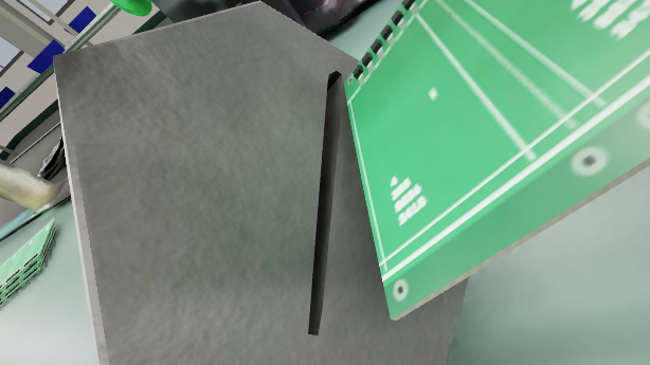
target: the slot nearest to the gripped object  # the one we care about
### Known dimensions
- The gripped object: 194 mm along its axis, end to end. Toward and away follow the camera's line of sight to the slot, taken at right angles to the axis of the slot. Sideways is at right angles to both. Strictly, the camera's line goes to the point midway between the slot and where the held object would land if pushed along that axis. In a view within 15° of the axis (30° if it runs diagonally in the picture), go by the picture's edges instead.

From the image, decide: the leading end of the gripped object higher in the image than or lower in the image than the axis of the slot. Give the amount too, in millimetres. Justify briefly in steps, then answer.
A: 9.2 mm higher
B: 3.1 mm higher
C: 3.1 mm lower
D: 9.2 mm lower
Leading end at (360, 159), slot at (329, 169)
Gap along the axis ≈ 11.1 mm
Pushed straight in, it lands at (336, 178)
Its miss has a component of 11.1 px down in the image
Scale that way ≈ 3.62 px/mm
Offset = 11.1 / 3.62 = 3.1 mm
Answer: C
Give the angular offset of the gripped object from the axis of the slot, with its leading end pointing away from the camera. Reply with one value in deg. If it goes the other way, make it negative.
-13
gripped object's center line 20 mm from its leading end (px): (414, 98)
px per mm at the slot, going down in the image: 3.6
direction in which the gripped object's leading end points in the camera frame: [-0.55, 0.64, 0.54]
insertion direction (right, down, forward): [-0.53, 0.44, 0.72]
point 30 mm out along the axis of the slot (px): (404, 104)
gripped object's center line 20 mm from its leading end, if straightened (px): (417, 113)
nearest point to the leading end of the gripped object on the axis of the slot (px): (352, 149)
